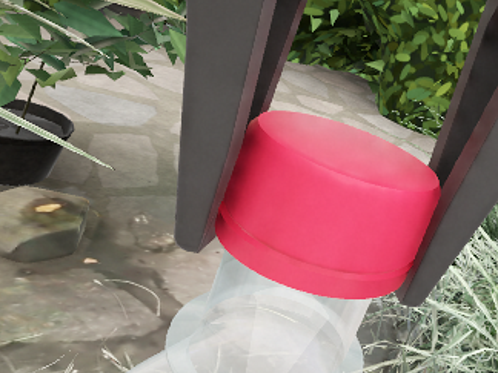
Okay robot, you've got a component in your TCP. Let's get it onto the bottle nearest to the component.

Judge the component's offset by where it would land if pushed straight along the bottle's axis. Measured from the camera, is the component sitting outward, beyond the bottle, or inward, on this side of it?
Outward

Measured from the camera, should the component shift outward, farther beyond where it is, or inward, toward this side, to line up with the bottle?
Inward

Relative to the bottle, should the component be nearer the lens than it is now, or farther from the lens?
Nearer

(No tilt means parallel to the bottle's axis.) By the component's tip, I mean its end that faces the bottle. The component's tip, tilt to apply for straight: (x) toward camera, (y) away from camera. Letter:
y

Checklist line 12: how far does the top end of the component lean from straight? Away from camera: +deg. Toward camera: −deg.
3.8°

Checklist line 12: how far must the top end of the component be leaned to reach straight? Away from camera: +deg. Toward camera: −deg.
-3.8°
